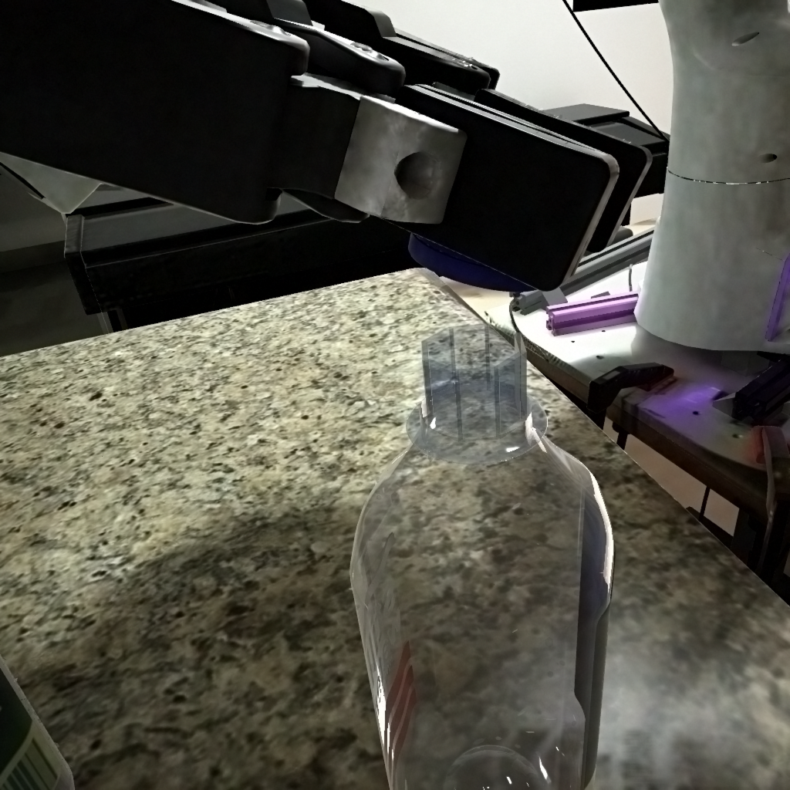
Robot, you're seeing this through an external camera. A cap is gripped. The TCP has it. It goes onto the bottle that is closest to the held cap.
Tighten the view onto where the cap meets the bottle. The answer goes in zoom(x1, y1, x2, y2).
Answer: zoom(400, 200, 660, 460)
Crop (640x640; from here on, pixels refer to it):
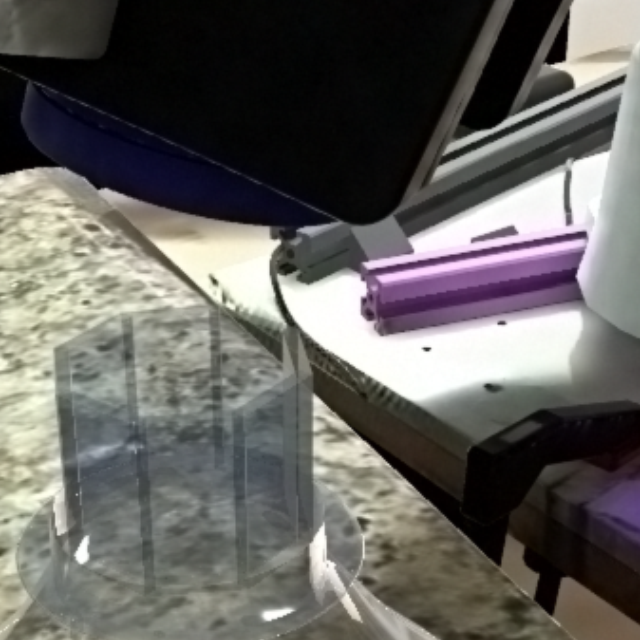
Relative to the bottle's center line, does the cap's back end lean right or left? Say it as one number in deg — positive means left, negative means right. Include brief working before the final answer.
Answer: Leading end at [193, 156]
10 mm back along its center line: [224, 37]
If it were straight, that would be at [188, 35]
The difference has a component of 36.2 px right
At about 12.72 px/mm, that's 36.2 / 12.72 = 2.8 mm
Its back end leans asin(2.8 / 10) = 16° that way, so its leading end points left
Final answer: -16
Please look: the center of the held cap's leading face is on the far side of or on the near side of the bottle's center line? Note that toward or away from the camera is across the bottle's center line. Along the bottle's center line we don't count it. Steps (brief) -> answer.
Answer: Leading end at [193, 156], bottle at [179, 360]
Gap along the axis ≈ 19.2 mm
Pushed straight on, it lands at [201, 363]
Its miss has a component of 4.0 px to the near side
Scale that way ≈ 5.11 px/mm
Offset = 4.0 / 5.11 = 0.8 mm
Final answer: Near side
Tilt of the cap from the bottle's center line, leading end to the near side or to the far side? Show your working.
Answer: If it were straight, the cap would be seen about 70° from end-on
It's seen about 73° from end-on
Its back end leans 73 - 70 = 3° to the far side, so its leading end points to the near side
Final answer: Near side
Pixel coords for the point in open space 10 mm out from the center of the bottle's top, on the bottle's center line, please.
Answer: [174, 256]
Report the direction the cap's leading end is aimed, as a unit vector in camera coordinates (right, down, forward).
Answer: [-0.19, 0.85, 0.49]
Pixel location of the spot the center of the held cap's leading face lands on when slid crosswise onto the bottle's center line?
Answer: [169, 154]
